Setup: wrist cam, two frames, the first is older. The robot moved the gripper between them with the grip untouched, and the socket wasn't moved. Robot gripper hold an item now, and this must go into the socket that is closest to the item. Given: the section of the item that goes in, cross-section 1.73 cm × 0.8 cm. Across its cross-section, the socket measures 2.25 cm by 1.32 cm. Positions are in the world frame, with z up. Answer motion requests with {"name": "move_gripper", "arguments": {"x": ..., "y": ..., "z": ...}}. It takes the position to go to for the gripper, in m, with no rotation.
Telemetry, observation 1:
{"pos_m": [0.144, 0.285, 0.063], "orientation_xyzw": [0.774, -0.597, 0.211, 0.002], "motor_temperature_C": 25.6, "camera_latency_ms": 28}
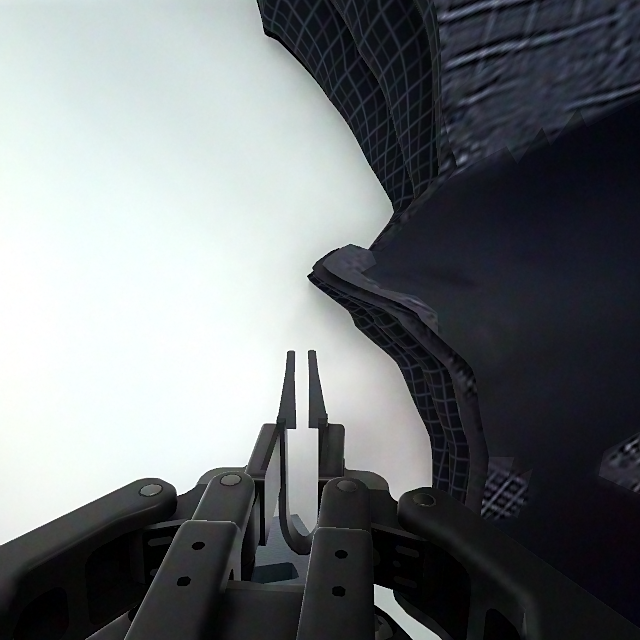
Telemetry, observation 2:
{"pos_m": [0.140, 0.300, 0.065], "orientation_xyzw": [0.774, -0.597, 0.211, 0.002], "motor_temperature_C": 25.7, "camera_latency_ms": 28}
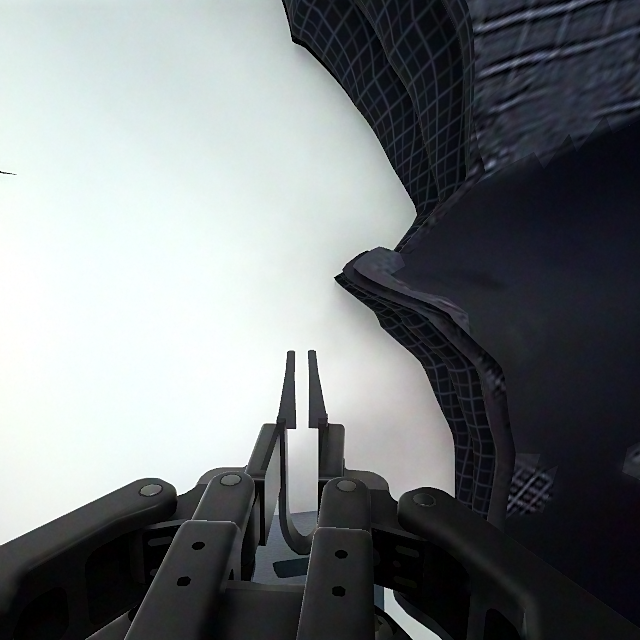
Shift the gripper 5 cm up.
{"name": "move_gripper", "arguments": {"x": 0.140, "y": 0.300, "z": 0.115}}
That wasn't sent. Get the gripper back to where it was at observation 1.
{"name": "move_gripper", "arguments": {"x": 0.144, "y": 0.285, "z": 0.063}}
